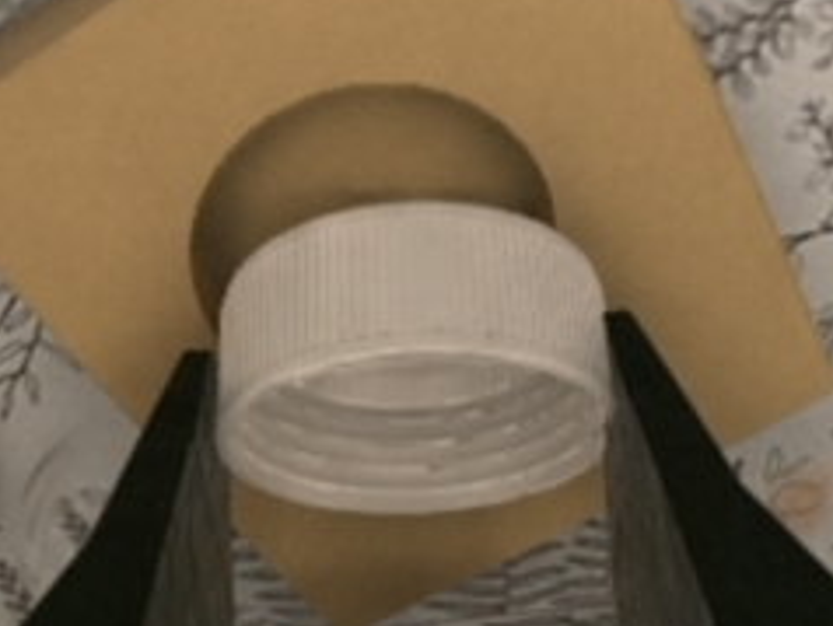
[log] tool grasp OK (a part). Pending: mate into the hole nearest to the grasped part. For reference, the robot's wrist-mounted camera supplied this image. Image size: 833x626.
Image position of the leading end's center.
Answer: x=411, y=301
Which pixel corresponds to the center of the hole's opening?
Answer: x=375, y=255
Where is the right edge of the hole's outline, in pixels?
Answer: x=555, y=214
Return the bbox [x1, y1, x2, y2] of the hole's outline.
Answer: [189, 82, 556, 403]
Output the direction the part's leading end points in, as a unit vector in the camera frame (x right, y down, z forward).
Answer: [-0.04, -0.90, 0.43]
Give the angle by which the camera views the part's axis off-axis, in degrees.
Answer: 60.0°
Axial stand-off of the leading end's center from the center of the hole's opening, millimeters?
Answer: 8.8 mm
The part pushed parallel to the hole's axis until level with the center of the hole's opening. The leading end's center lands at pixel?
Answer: x=401, y=260
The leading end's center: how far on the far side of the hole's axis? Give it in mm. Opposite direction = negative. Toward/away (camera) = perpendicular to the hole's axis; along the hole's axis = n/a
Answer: 1.4
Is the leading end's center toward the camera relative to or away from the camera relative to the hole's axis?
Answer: Away
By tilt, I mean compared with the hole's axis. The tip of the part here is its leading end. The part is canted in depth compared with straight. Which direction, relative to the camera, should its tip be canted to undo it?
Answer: Away from the camera
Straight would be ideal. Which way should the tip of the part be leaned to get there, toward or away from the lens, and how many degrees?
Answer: Away from the lens, 26.8°
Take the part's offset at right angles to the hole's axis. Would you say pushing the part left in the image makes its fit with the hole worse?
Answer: No
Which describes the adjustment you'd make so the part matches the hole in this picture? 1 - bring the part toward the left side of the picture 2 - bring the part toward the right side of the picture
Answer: 1
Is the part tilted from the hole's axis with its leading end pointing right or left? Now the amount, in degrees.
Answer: Right, 9.0°
